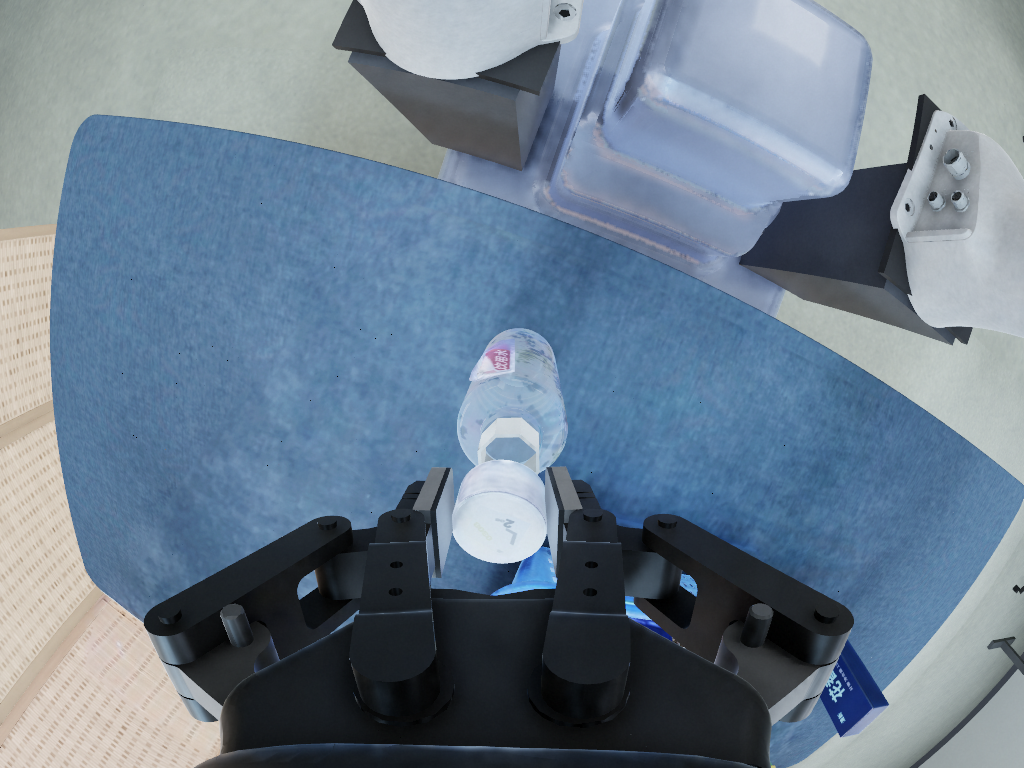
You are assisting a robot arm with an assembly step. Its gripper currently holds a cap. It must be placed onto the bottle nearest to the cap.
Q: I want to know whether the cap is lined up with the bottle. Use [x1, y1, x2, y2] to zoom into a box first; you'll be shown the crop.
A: [410, 380, 590, 560]
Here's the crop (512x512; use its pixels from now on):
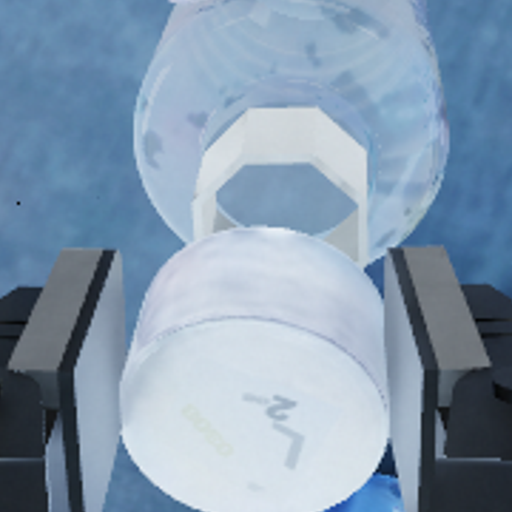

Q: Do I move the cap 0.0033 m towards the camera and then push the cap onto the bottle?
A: No. Tilt the cap's rear end 4° towards the camera, pivoting on its leading end. Then make that move, and push it straight on.
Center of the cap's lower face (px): (265, 327)
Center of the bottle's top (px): (279, 234)
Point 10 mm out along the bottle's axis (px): (276, 266)
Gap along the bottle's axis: 0.0212 m
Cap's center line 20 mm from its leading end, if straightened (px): (256, 413)
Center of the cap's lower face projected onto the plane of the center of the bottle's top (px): (273, 253)
